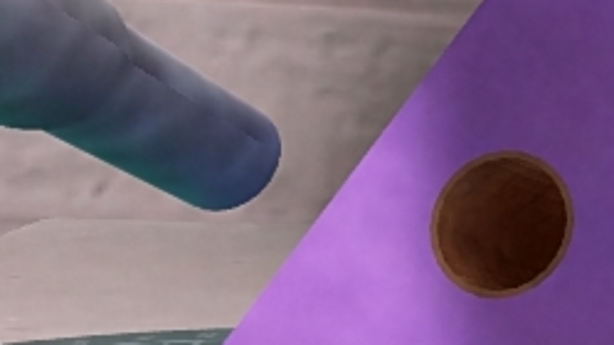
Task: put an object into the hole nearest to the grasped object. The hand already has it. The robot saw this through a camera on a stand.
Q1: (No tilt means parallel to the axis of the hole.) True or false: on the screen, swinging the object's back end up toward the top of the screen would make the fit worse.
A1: True
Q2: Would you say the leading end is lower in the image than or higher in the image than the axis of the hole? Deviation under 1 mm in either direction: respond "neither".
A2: lower
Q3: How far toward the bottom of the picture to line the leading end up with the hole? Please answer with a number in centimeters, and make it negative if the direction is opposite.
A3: -0.1
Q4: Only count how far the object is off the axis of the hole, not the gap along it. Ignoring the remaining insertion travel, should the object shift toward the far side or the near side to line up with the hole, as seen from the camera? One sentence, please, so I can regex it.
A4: It should shift toward the near side.
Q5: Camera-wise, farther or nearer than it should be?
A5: Farther
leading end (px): (235, 163)
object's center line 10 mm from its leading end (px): (130, 103)
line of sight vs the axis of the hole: 28 deg
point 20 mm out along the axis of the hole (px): (341, 171)
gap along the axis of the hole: 2.4 cm
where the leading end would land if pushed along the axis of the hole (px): (444, 227)
